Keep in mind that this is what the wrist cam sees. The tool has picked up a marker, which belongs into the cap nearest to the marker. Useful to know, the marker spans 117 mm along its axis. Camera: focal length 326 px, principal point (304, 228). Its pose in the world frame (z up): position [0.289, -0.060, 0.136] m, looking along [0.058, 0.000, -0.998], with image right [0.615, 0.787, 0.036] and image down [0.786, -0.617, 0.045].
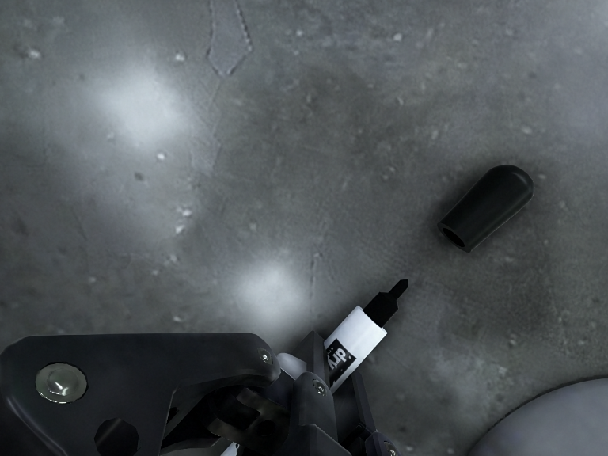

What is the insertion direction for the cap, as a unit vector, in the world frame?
[-0.10, 0.99, 0.02]

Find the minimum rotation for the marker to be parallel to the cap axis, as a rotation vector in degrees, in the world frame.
[1, 0, -4]

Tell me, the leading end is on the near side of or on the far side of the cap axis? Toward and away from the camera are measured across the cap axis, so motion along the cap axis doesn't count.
near side

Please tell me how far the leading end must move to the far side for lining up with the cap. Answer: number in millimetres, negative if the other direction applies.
2.3
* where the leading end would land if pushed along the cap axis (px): (454, 235)

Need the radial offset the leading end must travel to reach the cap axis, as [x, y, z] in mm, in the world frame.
[1.1, 0.1, -2.0]
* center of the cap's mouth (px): (453, 237)

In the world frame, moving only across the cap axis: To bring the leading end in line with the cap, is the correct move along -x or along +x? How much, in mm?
+x, 1.1 mm
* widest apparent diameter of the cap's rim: 28 px
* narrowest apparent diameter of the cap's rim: 7 px
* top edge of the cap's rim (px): (442, 228)
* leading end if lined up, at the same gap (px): (408, 280)
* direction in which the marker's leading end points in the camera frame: [0.67, -0.74, -0.01]

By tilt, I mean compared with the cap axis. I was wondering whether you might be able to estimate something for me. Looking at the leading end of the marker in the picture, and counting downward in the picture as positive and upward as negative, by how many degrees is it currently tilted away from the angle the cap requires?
-4°
